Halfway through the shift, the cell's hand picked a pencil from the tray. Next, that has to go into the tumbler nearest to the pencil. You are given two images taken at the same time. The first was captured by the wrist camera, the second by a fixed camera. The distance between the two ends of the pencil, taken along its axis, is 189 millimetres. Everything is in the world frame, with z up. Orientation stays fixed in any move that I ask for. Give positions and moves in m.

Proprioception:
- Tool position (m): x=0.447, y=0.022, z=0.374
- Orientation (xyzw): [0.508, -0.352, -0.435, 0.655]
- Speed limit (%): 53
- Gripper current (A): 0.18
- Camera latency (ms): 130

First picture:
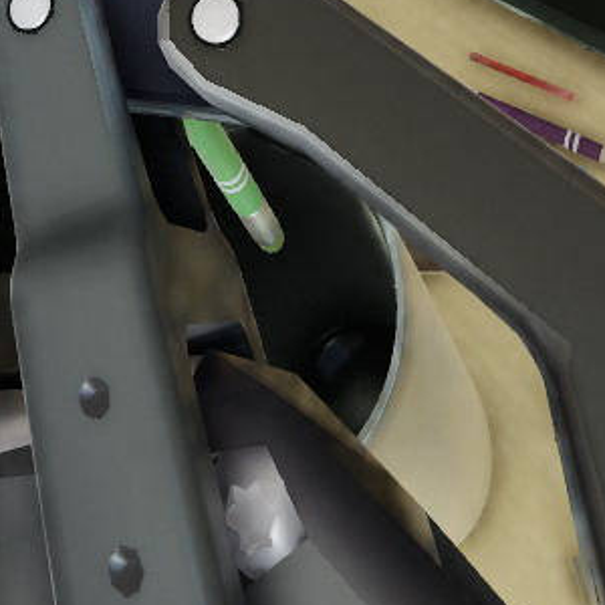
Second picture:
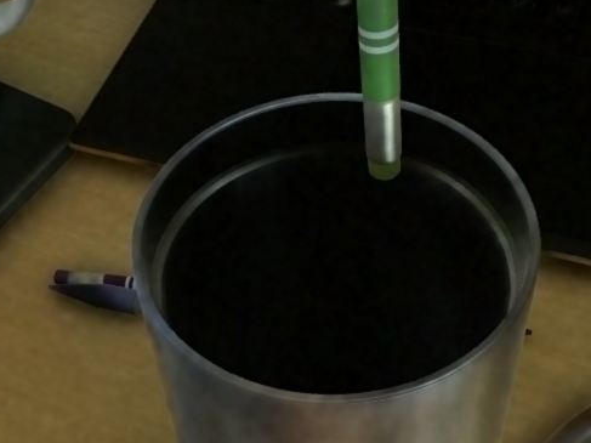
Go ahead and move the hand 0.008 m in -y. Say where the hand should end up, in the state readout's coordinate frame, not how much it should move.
x=0.447, y=0.014, z=0.374
